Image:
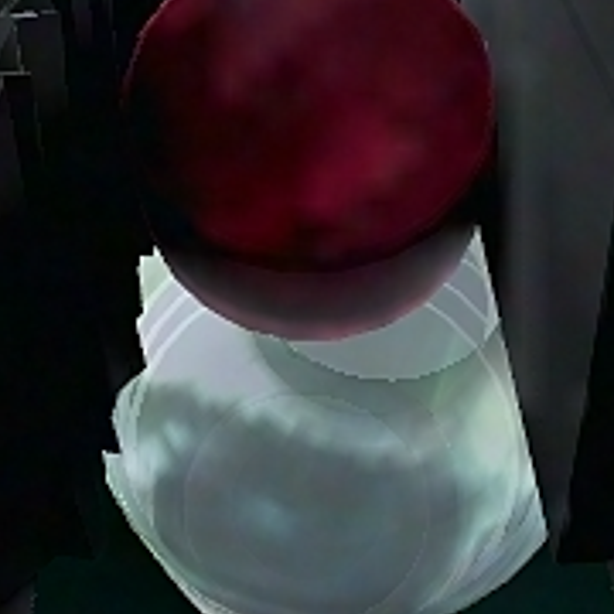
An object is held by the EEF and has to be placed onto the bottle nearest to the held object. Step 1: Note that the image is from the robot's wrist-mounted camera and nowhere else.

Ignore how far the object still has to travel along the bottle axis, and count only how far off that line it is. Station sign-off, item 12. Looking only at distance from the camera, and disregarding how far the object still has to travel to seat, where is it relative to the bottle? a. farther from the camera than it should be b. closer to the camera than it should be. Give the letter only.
a

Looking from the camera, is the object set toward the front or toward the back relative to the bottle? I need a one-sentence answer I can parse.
It is set toward the back.

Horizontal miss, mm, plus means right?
-6.3 mm

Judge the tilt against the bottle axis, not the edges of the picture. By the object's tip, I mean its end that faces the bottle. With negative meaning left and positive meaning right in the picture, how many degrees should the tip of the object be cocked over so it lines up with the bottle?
-4.1°

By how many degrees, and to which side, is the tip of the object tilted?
4.1° to the right
